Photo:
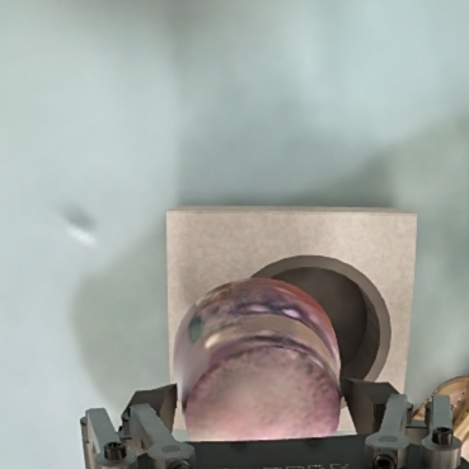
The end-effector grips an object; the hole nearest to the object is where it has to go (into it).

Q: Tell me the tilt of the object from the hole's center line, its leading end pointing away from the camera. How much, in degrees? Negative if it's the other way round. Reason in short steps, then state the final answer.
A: If it were straight, the object would be seen about 20° from end-on
It's seen about 24° from end-on
Its tail end leans 24 - 20 = 4° further from the camera, so its leading end points nearer to the camera
Final answer: -4
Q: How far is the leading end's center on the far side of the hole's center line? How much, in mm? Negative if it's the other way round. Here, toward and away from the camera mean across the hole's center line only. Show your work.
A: Leading end at [255, 357], hole at [307, 340]
Gap along the axis ≈ 35.0 mm
Pushed straight in, it lands at [255, 336]
Its miss has a component of 12.7 px nearer to the camera
Scale that way ≈ 1.68 px/mm
Offset = 12.7 / 1.68 = 7.6 mm
Final answer: -7.6
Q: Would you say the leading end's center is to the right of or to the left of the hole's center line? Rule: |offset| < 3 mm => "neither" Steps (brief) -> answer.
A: Leading end at [255, 357], hole at [307, 340]
Gap along the axis ≈ 35.0 mm
Pushed straight in, it lands at [255, 336]
Its miss has a component of 50.9 px to the left
Scale that way ≈ 1.77 px/mm
Offset = 50.9 / 1.77 = 28.8 mm
Final answer: left
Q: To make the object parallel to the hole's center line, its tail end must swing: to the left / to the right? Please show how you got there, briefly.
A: Leading end at [255, 357]
50 mm back along its center line: [261, 405]
If it were straight, that would be at [255, 399]
The difference has a component of 5.5 px to the right
At about 2.44 px/mm, that's 5.5 / 2.44 = 2.3 mm
Its tail end leans asin(2.3 / 50) = 3° that way, so its leading end points to the left
Final answer: left
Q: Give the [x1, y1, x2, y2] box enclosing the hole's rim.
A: [232, 266, 380, 407]
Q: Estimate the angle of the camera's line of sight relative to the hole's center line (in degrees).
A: 19
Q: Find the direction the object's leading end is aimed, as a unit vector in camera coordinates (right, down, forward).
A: [0.01, -0.20, 0.98]
